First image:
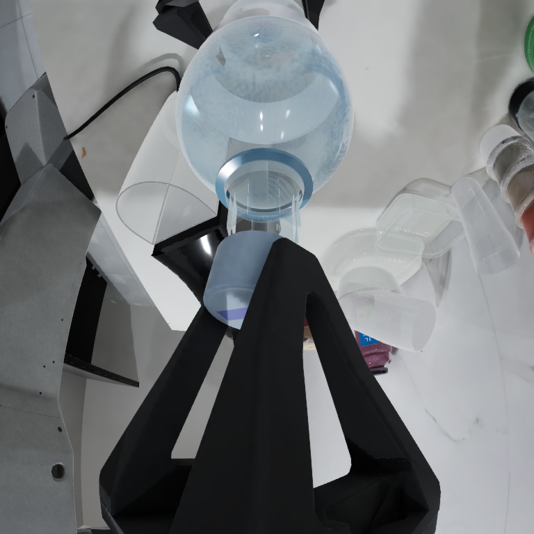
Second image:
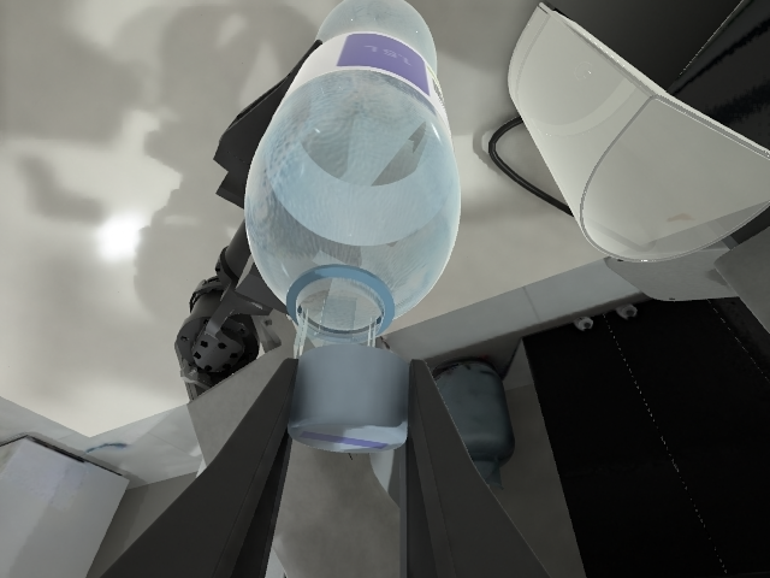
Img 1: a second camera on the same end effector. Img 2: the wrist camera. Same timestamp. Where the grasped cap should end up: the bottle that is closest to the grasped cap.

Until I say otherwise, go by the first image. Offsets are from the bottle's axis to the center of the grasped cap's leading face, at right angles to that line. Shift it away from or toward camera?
Toward

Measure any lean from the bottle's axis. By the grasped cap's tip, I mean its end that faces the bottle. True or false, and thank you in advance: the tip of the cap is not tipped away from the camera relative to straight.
False

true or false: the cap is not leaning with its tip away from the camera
false

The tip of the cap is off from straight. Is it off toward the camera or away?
away

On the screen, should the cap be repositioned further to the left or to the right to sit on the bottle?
It should be repositioned further to the right.

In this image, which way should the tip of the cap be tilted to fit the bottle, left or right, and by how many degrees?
Left, 9 degrees
